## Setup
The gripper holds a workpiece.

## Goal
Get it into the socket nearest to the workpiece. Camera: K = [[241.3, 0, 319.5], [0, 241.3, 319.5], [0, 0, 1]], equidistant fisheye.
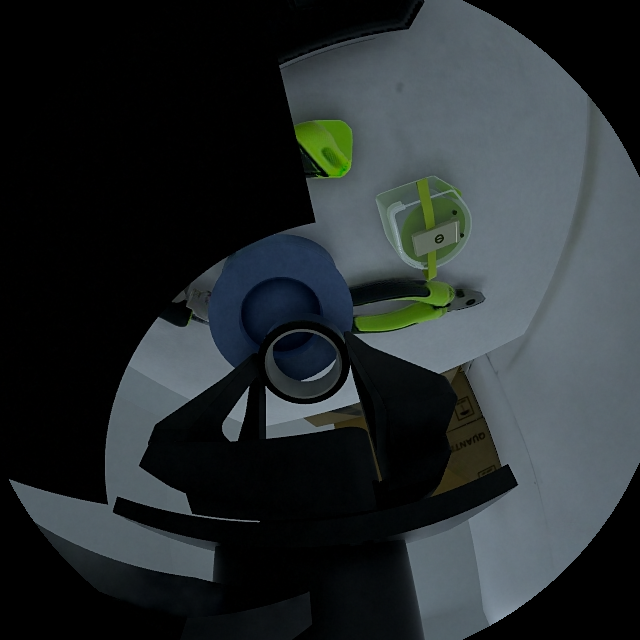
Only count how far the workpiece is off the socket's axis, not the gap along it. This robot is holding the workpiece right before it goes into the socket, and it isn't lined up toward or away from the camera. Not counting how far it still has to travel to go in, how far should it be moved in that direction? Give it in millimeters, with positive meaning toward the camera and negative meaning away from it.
+21.6 mm
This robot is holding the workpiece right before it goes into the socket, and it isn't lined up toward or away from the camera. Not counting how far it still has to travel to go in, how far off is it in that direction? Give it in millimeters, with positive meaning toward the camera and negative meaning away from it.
-21.6 mm
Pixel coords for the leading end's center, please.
(304, 353)
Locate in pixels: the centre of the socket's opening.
(281, 319)
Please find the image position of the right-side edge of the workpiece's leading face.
(346, 347)
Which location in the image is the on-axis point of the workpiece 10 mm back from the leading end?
(303, 360)
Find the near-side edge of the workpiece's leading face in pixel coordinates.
(297, 312)
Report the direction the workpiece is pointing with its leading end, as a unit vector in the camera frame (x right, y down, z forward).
[-0.02, -0.26, 0.97]
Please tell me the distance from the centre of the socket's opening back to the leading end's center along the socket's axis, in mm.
6.5
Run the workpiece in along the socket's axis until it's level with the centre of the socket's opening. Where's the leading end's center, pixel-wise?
(303, 349)
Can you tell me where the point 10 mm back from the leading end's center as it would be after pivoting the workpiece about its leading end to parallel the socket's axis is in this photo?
(306, 360)
